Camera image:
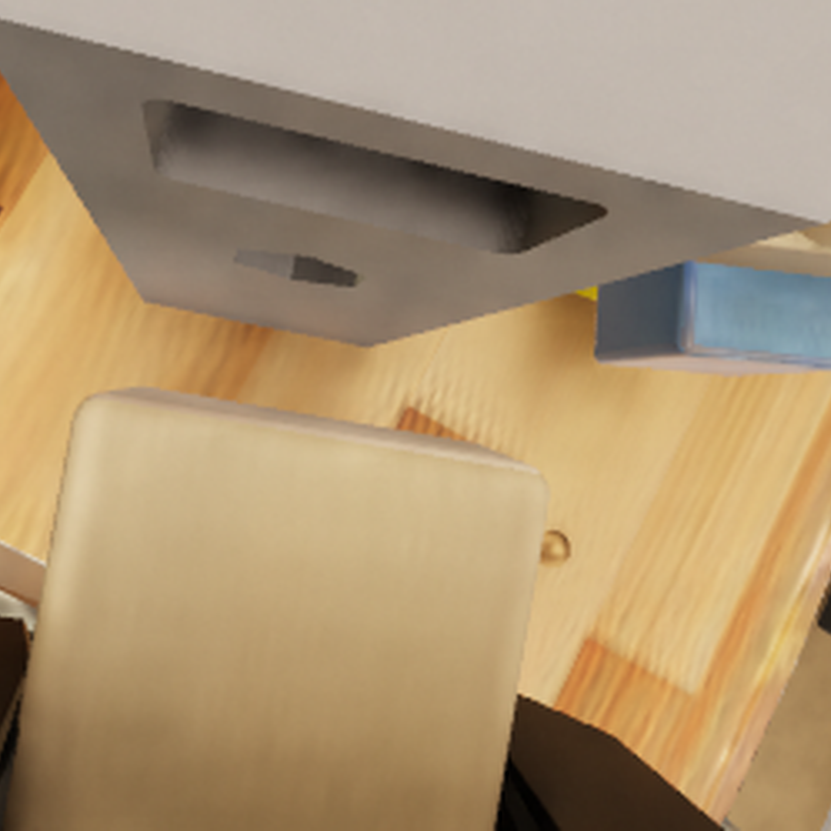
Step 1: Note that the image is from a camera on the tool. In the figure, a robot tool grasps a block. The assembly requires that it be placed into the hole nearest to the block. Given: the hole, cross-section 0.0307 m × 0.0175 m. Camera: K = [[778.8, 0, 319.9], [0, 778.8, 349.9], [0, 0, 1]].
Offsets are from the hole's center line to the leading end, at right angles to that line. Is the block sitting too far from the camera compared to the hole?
No
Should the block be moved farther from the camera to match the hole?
Yes
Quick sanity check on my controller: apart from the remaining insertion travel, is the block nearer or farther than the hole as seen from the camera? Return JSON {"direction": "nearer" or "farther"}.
{"direction": "nearer"}
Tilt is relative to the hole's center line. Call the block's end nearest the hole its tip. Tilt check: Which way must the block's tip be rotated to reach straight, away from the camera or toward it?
The tip must be rotated 4° away from the camera.
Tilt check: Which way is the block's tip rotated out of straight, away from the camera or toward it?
The tip is rotated 4° toward the camera.
